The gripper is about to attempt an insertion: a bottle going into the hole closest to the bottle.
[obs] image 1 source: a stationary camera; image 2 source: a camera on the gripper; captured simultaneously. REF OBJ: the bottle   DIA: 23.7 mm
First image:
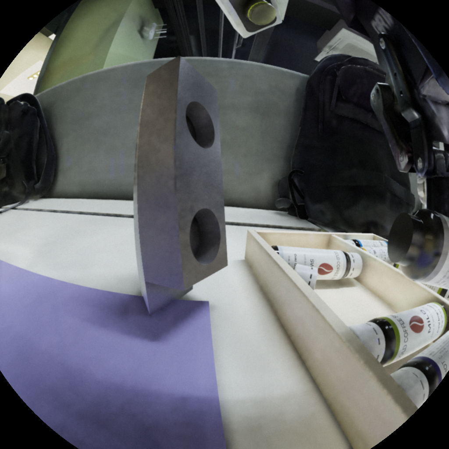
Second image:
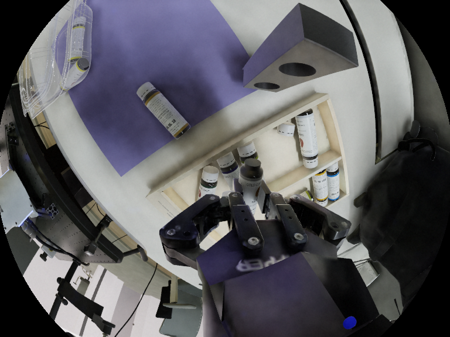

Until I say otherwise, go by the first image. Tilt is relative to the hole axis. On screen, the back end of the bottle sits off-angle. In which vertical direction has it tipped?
Down
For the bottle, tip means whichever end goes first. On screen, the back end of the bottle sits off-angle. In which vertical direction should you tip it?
Up
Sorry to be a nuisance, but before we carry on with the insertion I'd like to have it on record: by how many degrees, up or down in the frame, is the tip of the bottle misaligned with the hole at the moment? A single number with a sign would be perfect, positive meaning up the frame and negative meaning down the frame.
+16°
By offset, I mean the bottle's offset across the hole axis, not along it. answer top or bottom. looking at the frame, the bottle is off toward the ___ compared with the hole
bottom
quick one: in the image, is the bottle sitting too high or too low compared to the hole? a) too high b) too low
b
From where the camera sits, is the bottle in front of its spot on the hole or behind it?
in front
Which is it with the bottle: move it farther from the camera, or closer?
Move it farther from the camera, 8.4 mm.
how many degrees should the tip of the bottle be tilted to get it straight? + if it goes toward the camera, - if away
-5°
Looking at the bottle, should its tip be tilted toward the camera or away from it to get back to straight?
away
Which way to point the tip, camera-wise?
Away from the camera.
